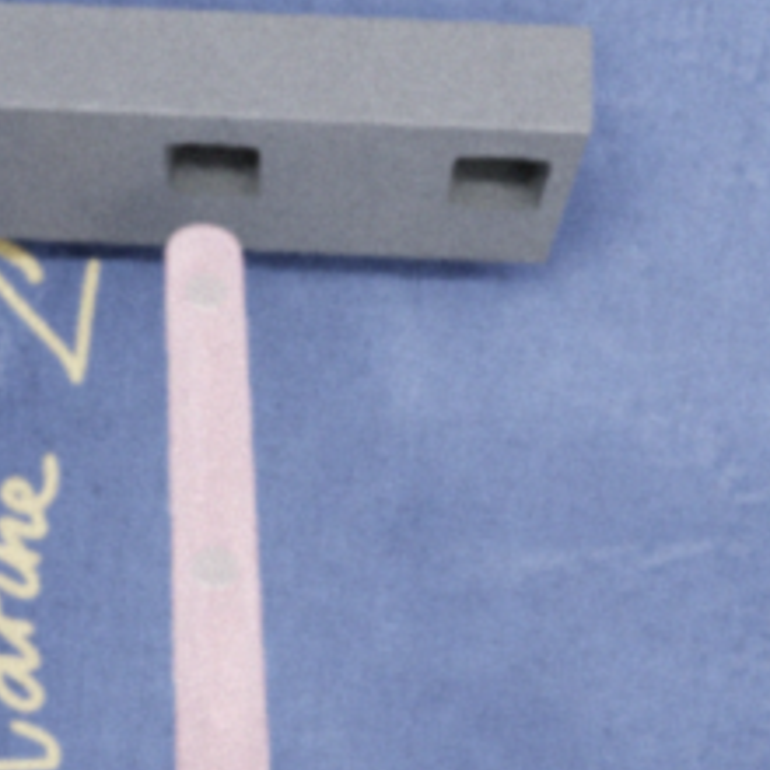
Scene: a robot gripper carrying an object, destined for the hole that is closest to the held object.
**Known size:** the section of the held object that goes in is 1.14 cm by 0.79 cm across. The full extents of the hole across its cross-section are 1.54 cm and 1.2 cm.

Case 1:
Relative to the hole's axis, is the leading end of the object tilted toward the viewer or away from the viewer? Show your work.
Leading end at (202, 241)
50 mm back along its center line: (212, 523)
If it were straight, that would be at (177, 546)
The difference has a component of 20.9 px toward the viewer
At about 2.85 px/mm, that's 20.9 / 2.85 = 7.3 mm
Its tail end leans asin(7.3 / 50) = 8° that way, so its leading end points away from the viewer
Final answer: away
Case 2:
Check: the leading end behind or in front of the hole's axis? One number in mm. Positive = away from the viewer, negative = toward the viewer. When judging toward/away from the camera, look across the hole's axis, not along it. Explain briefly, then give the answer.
Leading end at (202, 241), hole at (213, 171)
Gap along the axis ≈ 19.4 mm
Pushed straight in, it lands at (211, 133)
Its miss has a component of 37.8 px toward the viewer
Scale that way ≈ 4.5 px/mm
Offset = 37.8 / 4.5 = 8.4 mm
Final answer: -8.4
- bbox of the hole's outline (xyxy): [162, 142, 260, 198]
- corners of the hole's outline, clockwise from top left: (162, 142), (259, 146), (260, 198), (169, 194)
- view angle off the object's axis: 45°
